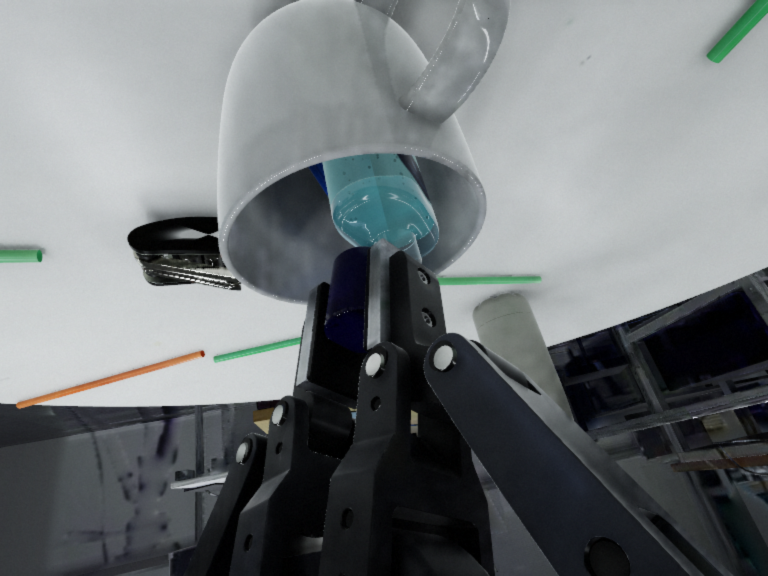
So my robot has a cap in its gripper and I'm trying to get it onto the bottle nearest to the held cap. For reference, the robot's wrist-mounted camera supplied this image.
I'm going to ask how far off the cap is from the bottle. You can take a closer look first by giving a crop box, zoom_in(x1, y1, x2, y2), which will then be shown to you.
zoom_in(220, 200, 420, 400)
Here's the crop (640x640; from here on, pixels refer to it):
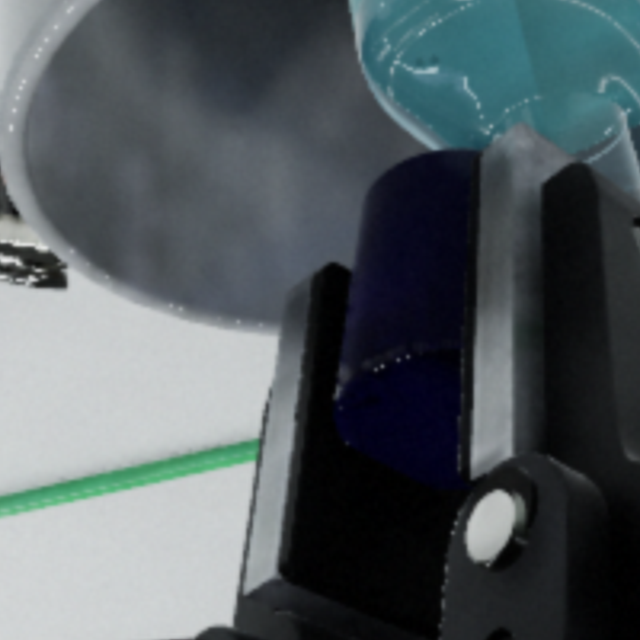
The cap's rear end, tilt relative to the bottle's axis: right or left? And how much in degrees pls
9° left
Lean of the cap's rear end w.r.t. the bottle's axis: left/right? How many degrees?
9° left
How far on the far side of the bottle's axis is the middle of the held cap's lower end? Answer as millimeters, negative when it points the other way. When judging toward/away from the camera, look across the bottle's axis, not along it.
-2.1
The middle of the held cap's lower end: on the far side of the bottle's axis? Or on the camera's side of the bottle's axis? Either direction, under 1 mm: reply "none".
Camera's side
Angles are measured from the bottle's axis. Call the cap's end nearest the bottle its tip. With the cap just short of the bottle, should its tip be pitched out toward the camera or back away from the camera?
Out toward the camera
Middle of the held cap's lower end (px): (465, 224)
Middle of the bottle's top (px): (556, 136)
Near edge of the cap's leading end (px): (449, 146)
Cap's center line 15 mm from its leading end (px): (460, 332)
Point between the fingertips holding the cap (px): (474, 265)
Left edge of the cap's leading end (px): (362, 235)
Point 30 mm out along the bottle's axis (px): (616, 382)
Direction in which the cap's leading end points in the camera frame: [0.00, -0.75, 0.67]
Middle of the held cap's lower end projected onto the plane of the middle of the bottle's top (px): (450, 149)
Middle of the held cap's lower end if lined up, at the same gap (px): (574, 209)
